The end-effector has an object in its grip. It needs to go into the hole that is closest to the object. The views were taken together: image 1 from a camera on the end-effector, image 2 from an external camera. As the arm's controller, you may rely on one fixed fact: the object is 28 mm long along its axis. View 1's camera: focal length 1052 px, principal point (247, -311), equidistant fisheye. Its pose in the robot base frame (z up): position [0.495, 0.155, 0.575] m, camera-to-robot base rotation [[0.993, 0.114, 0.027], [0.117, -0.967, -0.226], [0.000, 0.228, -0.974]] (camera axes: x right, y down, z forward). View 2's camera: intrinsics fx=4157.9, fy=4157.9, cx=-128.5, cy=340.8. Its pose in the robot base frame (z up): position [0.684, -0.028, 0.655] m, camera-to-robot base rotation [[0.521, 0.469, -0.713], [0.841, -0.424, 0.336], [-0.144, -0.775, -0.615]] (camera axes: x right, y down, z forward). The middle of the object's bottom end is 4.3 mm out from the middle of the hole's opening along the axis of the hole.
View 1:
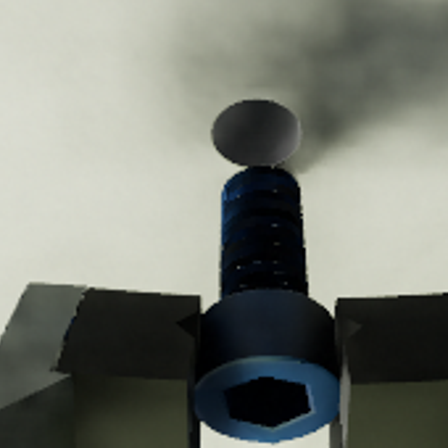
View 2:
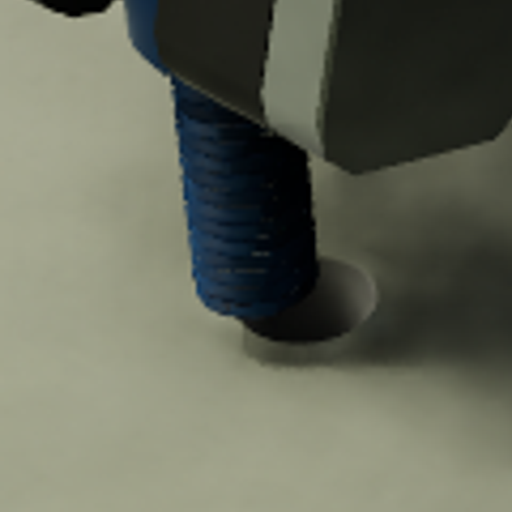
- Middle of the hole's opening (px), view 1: (256, 135)
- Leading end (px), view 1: (260, 191)
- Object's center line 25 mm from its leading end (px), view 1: (266, 376)
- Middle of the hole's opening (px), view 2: (305, 297)
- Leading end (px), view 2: (256, 279)
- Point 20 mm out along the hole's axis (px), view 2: (280, 47)
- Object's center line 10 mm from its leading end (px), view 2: (243, 155)
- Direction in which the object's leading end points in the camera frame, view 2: [0.14, 0.77, 0.62]
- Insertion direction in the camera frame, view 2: [0.14, 0.78, 0.62]
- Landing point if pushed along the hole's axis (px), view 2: (262, 331)
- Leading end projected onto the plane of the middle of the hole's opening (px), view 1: (260, 166)

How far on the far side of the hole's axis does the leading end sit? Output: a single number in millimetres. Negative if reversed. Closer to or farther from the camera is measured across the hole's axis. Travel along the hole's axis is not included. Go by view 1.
4.3

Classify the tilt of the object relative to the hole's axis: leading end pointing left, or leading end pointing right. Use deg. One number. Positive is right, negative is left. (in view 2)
0

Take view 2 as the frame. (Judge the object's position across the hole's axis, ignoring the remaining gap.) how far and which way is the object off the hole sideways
3.0 mm left

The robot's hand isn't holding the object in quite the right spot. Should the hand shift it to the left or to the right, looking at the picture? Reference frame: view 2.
It should shift it to the right.
